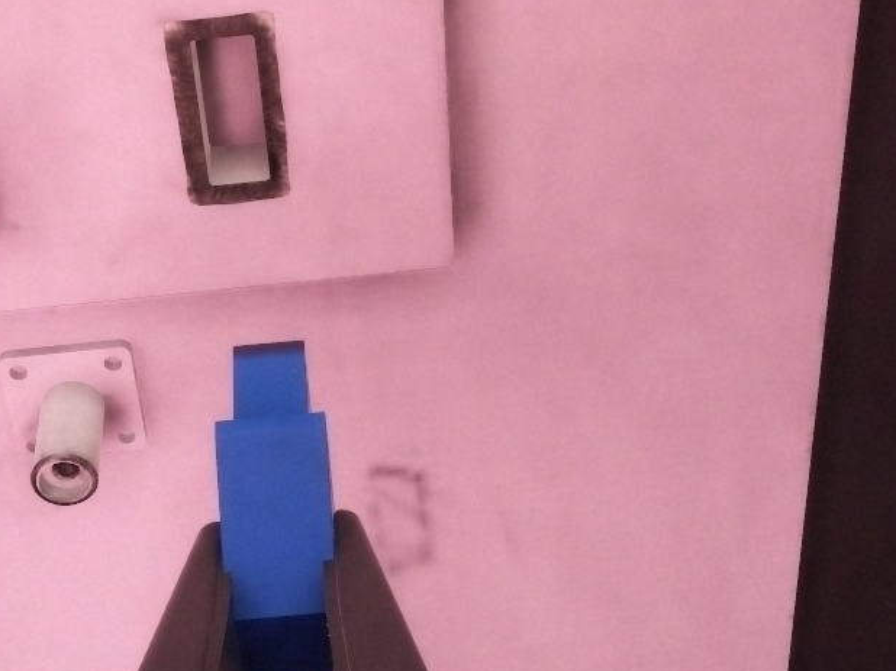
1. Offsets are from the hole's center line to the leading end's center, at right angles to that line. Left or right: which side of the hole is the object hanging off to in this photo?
right
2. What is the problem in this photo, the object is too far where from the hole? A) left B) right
B
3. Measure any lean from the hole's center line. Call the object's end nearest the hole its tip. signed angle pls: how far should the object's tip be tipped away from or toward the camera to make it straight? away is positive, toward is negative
+7.4°
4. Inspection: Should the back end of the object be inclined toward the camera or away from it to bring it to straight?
The back end should be inclined 7.4° toward the camera.
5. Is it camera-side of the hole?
No.
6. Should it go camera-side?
Yes.
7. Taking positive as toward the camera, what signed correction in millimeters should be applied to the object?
+8.7 mm
